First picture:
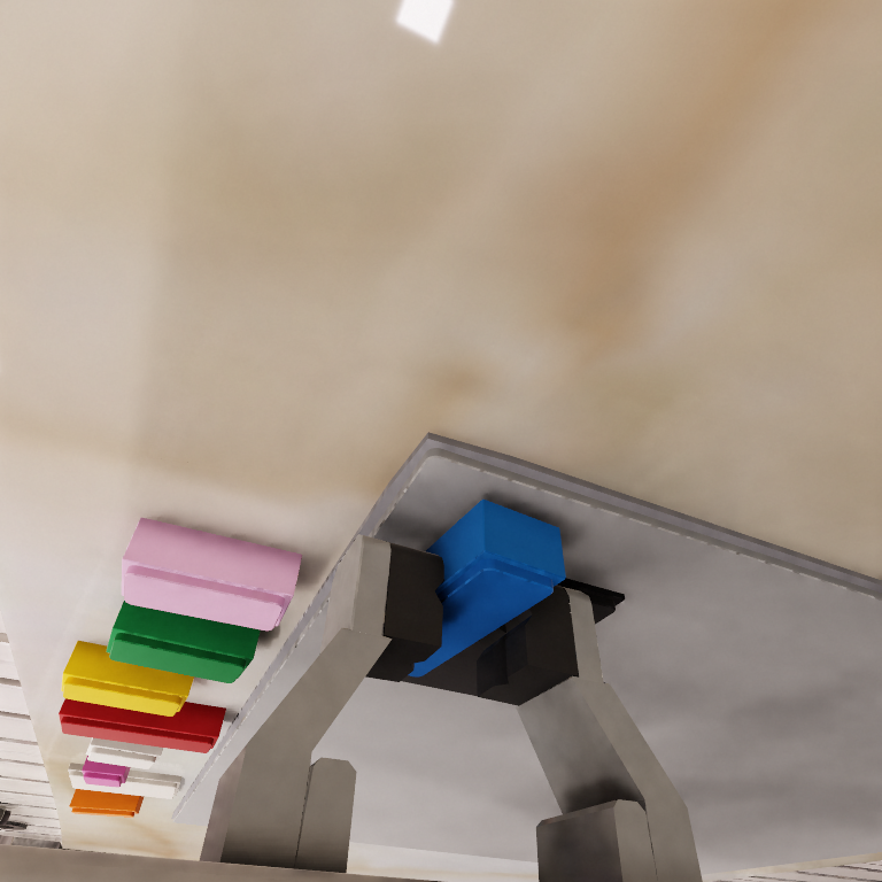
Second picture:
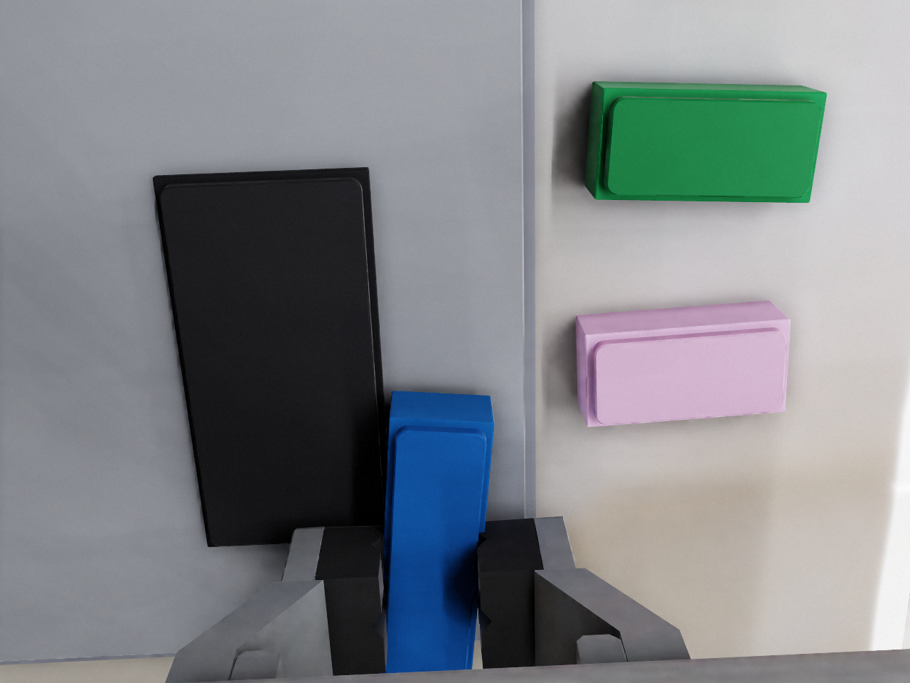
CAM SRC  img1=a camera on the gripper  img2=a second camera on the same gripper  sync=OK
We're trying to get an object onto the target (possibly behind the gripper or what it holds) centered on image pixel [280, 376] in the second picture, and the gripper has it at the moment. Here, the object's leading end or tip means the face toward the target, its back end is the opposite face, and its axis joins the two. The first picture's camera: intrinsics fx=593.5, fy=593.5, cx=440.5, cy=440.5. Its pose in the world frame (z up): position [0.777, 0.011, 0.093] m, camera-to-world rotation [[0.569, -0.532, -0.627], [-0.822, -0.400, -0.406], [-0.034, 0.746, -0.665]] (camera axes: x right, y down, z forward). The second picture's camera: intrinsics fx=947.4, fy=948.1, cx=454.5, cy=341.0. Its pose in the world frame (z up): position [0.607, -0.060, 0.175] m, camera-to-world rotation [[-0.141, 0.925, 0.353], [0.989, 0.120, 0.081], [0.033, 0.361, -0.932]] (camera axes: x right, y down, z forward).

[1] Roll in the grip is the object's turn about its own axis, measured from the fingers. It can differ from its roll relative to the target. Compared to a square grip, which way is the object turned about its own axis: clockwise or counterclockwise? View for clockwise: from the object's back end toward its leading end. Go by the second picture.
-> Clockwise

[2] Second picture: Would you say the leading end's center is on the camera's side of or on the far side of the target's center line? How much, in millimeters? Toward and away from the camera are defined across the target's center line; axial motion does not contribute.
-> 23.1 mm to the far side

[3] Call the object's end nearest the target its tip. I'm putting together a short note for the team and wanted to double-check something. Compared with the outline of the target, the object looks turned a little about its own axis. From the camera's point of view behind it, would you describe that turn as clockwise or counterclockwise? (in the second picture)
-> Clockwise

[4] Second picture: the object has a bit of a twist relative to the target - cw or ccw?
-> cw

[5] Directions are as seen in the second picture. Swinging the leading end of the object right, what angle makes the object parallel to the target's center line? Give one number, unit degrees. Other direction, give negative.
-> -0.4
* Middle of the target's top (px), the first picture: (486,647)
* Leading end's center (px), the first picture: (448,574)
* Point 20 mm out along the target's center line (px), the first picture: (487,739)
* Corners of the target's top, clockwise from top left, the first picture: (380,677), (492,575), (621,609), (481,697)
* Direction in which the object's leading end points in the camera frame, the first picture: [0.02, -0.75, 0.67]
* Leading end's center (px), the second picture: (432,522)
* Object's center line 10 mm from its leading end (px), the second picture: (432,556)
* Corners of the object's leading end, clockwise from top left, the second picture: (391,390), (490,395), (469,640), (380,636)
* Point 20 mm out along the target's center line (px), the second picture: (260,433)
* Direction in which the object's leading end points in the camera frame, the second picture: [-0.02, -0.37, 0.93]
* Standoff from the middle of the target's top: 0.3 mm
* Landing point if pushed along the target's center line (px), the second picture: (432,521)
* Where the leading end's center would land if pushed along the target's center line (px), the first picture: (448,573)

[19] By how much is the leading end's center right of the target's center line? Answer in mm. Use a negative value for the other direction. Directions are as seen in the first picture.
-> -8.1

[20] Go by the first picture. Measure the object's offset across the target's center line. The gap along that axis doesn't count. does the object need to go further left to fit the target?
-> no
